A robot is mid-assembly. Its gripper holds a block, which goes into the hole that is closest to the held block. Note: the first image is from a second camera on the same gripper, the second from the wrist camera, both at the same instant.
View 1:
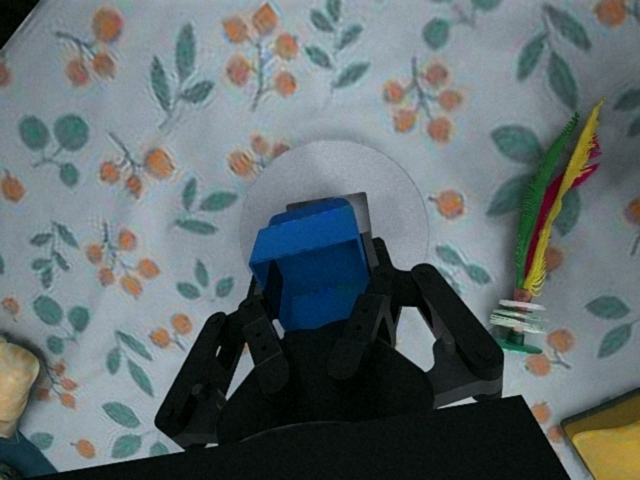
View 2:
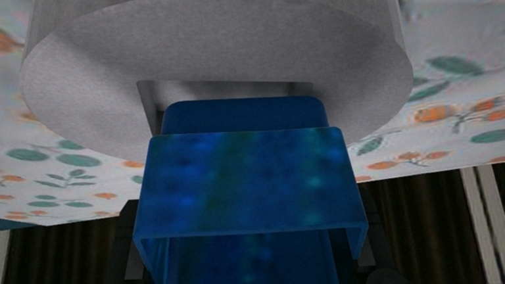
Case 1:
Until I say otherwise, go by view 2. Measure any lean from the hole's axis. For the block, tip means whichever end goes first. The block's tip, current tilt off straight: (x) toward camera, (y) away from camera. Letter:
y
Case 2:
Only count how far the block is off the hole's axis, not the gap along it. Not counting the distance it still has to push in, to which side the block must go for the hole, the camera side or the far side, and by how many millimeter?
To the camera side, 2.3 mm.
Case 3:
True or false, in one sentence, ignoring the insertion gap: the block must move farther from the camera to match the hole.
False, it must not move farther from the camera.
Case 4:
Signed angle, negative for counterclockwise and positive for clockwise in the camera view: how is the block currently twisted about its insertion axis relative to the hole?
-6.2°
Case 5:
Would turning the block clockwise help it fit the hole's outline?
Yes.
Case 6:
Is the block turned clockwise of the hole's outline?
No.
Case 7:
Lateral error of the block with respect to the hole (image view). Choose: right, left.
Right
